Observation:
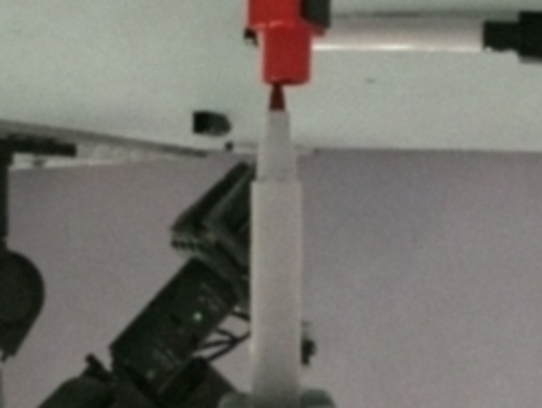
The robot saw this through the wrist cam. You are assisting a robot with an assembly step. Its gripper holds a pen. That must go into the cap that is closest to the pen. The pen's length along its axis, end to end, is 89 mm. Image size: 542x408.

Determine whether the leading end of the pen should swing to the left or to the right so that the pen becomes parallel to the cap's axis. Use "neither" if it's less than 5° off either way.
neither
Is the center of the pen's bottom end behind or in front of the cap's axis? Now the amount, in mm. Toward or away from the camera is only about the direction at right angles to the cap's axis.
Unclear from this view: somewhere between 7.0 mm in front and 4.0 mm behind. I'd look again from closer, or from another side.
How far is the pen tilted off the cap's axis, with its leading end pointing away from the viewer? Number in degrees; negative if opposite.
0
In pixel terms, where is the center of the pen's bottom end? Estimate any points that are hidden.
(277,84)
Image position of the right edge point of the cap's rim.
(305,83)
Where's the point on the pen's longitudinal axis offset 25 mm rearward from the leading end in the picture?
(276,218)
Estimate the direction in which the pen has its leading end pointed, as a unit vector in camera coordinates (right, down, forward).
[0.00, -0.99, -0.13]
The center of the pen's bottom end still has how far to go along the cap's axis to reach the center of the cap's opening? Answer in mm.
0.8 mm
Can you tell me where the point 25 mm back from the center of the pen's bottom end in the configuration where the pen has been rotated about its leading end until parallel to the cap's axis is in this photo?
(274,218)
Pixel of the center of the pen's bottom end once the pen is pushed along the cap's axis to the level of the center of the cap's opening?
(277,80)
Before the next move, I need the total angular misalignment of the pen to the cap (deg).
1
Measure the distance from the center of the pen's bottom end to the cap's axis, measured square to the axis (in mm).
3.2
